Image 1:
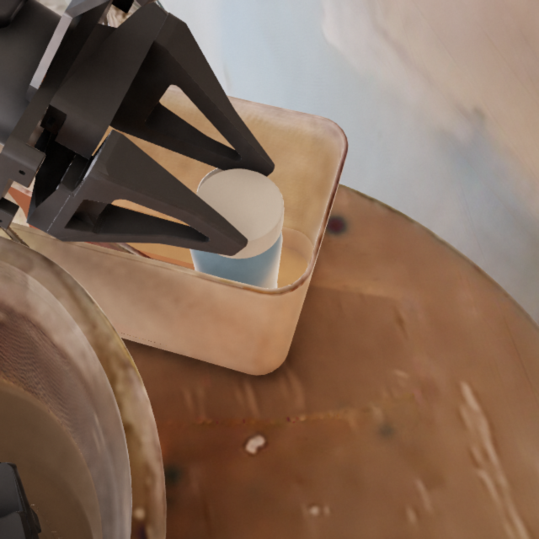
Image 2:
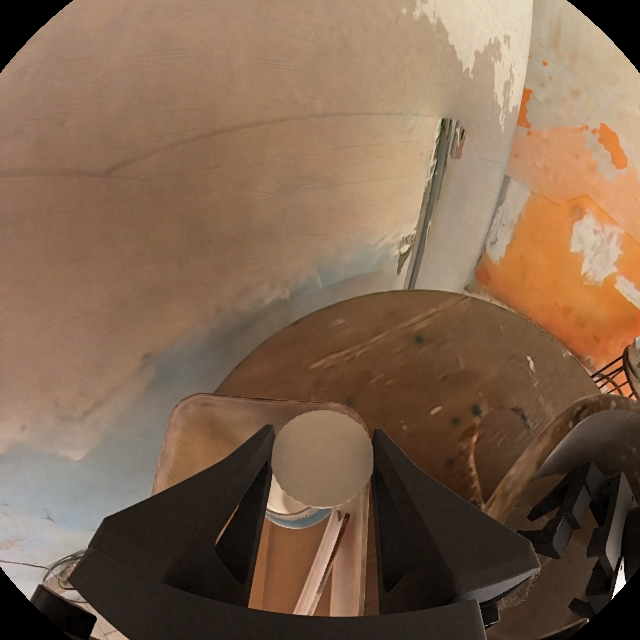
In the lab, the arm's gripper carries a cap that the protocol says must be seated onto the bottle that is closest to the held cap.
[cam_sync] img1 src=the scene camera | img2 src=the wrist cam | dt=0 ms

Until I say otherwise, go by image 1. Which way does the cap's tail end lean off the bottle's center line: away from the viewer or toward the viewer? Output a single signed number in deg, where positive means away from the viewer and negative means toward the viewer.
-1
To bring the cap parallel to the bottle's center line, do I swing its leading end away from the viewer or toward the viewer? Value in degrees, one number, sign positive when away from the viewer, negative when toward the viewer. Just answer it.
-1
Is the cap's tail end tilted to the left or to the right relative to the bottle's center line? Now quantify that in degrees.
1° right
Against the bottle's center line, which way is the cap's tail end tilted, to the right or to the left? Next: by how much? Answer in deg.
1° right
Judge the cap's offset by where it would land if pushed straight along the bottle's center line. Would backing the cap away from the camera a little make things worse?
No
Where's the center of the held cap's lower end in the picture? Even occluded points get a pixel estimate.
(239, 221)
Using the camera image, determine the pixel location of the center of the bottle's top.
(232, 192)
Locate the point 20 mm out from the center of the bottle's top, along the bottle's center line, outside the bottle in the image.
(231, 166)
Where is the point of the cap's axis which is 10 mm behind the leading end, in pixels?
(238, 208)
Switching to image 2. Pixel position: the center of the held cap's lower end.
(322, 463)
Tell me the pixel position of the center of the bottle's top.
(285, 478)
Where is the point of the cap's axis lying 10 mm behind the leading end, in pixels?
(322, 458)
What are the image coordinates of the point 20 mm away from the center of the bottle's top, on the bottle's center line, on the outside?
(278, 472)
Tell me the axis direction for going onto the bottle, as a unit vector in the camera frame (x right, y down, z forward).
[0.02, 0.64, 0.77]
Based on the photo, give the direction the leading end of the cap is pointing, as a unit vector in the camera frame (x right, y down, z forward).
[0.01, 0.65, 0.76]
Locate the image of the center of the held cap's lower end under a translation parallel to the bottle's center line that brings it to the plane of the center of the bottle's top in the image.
(322, 463)
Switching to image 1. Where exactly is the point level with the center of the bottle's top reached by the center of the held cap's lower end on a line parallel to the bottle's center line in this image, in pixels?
(239, 222)
